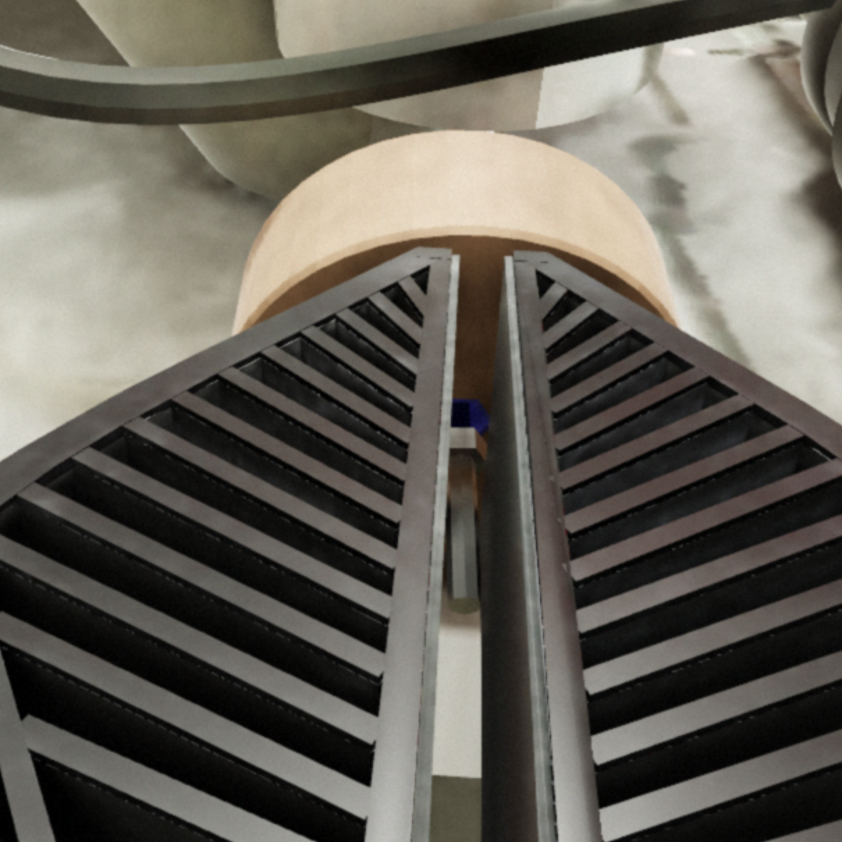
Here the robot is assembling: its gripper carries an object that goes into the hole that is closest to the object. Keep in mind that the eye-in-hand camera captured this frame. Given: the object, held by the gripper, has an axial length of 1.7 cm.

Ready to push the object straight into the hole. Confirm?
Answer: Yes. It's lined up and straight, so push it straight in.
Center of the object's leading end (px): [459, 443]
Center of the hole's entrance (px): [455, 422]
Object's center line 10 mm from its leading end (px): [462, 533]
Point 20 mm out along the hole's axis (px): [462, 606]
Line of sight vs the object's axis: 50°
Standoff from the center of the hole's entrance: 2.7 mm
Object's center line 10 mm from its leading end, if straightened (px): [462, 532]
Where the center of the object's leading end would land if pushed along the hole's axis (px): [458, 422]
